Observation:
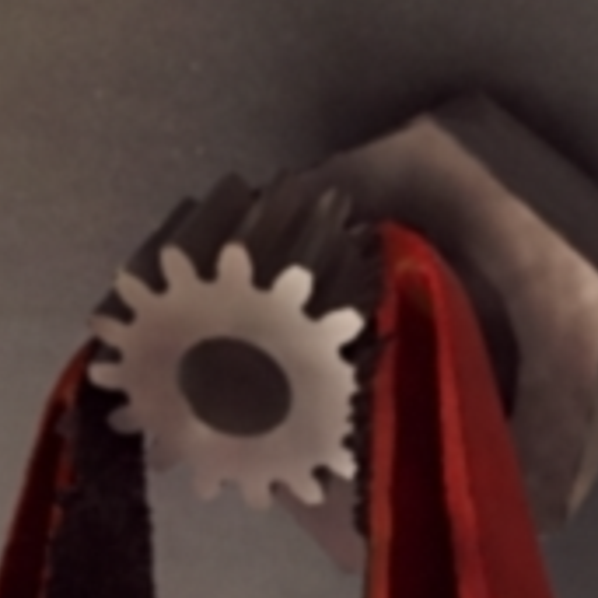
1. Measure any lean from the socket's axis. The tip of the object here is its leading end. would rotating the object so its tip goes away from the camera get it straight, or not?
no
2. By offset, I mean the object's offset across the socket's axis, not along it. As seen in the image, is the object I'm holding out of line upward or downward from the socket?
upward
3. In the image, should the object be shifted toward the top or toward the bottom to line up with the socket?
Toward the bottom
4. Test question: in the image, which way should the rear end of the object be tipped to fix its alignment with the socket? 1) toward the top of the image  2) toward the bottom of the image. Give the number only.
1
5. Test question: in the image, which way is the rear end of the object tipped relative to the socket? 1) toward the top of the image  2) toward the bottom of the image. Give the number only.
2
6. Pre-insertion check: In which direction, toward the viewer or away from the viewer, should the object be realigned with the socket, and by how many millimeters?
Toward the viewer, 8.0 mm
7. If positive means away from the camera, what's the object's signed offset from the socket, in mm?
+8.0 mm
